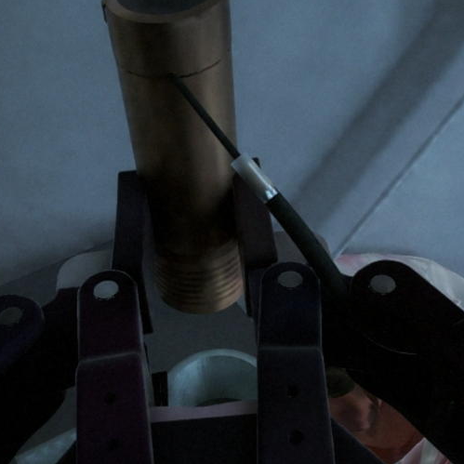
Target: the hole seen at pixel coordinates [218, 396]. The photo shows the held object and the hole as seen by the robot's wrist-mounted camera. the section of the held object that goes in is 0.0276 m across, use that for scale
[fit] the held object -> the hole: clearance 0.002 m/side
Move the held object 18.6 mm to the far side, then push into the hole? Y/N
No. That move goes the wrong way. Swing the held object's back end 5.0° to the far side, pivoting on its leading end. Shift the held object 18.6 mm to the near side. Then guide it straight in.

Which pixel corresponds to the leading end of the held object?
[201, 277]

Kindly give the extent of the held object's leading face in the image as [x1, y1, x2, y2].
[154, 243, 248, 315]

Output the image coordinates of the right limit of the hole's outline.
[270, 390]

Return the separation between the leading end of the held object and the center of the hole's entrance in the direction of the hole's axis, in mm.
32.5 mm

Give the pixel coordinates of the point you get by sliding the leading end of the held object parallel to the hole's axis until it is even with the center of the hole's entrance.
[210, 349]

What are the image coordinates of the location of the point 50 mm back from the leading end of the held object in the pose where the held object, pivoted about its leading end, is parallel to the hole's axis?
[184, 135]
